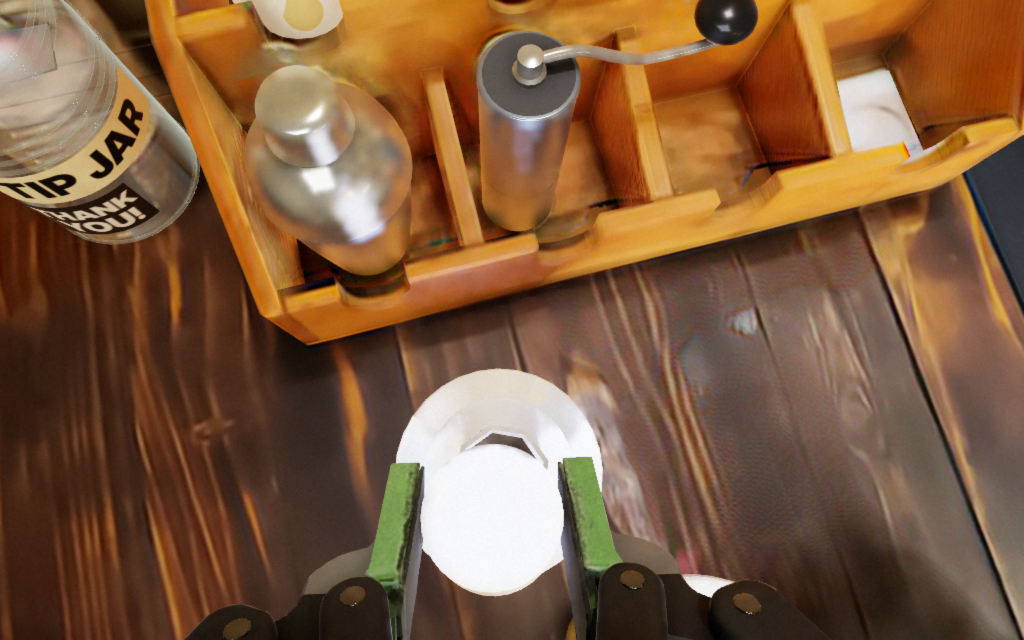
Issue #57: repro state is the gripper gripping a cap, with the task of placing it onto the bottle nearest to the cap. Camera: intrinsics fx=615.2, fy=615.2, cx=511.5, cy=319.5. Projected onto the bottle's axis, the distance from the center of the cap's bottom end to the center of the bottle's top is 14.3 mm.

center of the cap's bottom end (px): x=494, y=526
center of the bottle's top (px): x=501, y=472
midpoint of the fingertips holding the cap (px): x=492, y=496
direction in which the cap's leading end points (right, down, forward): [0.00, 0.45, 0.90]
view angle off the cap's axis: 8.1°
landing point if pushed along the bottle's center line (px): x=493, y=521
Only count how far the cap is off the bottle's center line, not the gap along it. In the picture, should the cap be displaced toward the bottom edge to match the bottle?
No
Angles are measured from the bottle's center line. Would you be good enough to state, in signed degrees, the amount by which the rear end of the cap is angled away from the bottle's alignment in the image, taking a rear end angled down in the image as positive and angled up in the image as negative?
-12.8°
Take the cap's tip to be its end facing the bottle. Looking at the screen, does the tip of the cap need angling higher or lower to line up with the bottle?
Higher
